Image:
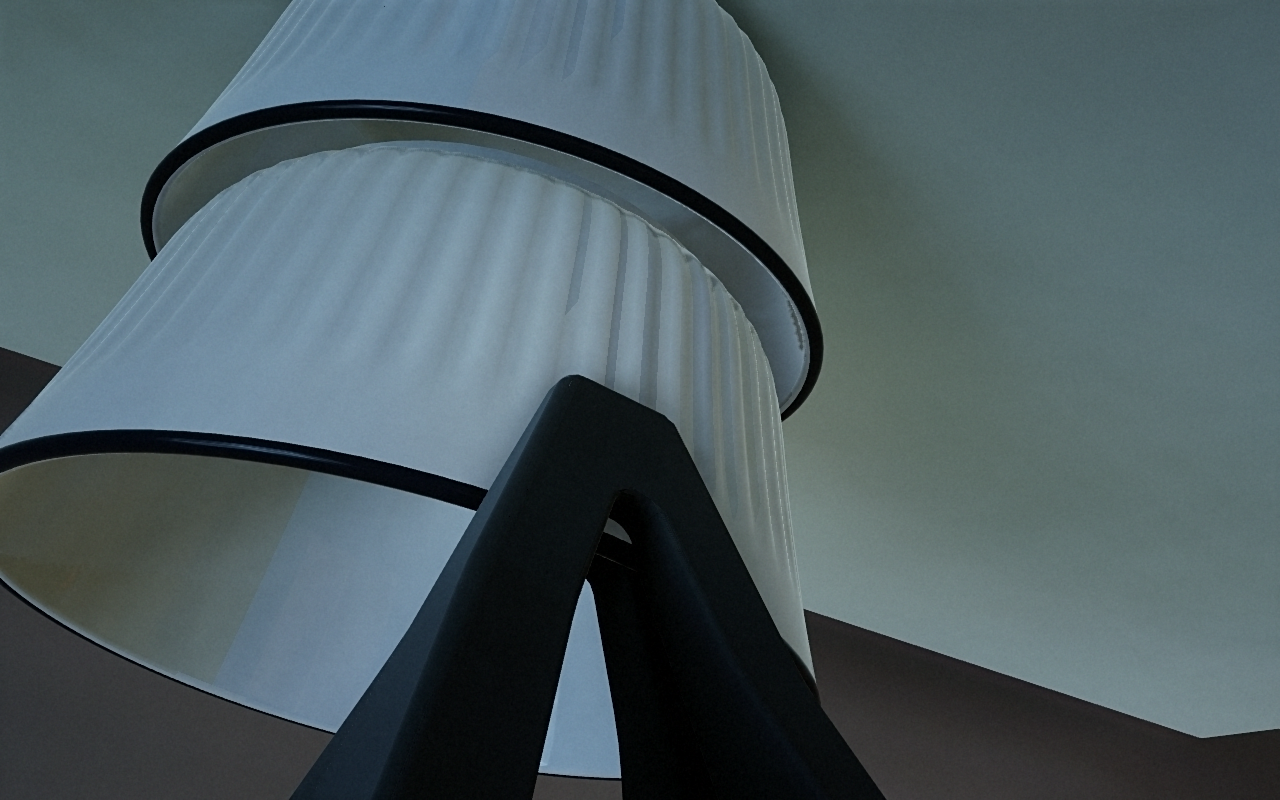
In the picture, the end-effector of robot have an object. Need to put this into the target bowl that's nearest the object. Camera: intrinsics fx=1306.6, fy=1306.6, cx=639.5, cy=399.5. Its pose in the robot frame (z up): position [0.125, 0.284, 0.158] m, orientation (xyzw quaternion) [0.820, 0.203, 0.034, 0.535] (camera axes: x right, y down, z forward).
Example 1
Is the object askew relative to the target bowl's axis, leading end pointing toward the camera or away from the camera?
Away

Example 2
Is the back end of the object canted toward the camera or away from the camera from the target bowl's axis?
Toward

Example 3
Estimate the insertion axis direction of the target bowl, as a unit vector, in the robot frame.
[0.00, 0.00, -1.00]

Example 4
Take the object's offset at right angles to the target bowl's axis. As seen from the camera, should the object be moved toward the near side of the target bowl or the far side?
far

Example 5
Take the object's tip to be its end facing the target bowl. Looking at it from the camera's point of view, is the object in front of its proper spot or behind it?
front

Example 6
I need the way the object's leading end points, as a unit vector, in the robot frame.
[0.05, -0.06, -1.00]

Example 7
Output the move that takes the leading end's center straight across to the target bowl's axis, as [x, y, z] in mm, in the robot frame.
[2.3, -17.4, 0.0]

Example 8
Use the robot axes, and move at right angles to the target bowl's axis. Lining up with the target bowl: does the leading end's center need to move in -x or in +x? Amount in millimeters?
2.3 mm +x

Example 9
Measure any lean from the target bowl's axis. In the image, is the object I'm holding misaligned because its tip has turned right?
Yes

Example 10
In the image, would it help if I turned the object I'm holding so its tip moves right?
No

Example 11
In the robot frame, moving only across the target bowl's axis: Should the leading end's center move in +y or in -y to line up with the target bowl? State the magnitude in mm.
17.4 mm -y
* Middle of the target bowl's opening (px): (483, 326)
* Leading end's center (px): (494, 296)
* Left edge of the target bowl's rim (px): (157, 246)
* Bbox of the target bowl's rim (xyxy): [157, 123, 805, 460]
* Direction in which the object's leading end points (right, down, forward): [0.18, -0.85, 0.49]
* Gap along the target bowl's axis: 3.4 mm
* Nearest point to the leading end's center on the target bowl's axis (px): (479, 344)
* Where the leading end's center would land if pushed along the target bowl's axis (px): (499, 277)
